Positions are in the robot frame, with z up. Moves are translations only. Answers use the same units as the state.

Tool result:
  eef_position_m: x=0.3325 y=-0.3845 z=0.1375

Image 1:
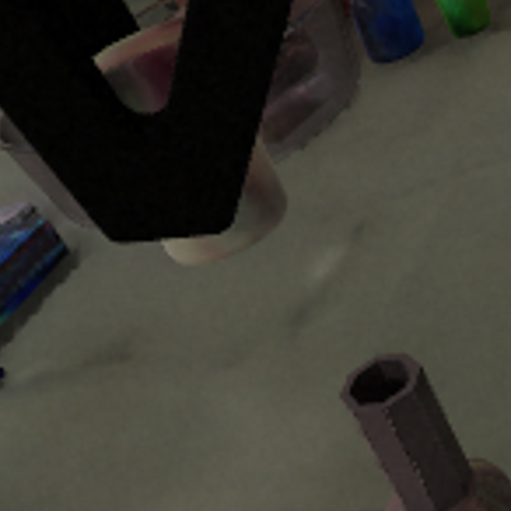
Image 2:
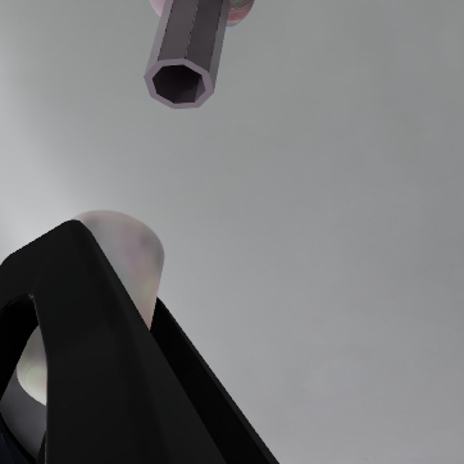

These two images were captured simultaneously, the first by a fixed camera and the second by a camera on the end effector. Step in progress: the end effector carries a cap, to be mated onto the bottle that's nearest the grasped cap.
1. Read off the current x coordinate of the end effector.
0.3325

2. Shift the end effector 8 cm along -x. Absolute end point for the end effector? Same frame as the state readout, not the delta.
x=0.2525 y=-0.3845 z=0.1375

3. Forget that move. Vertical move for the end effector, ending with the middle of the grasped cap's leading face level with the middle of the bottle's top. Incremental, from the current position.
x=0.0000 y=0.0000 z=-0.0316
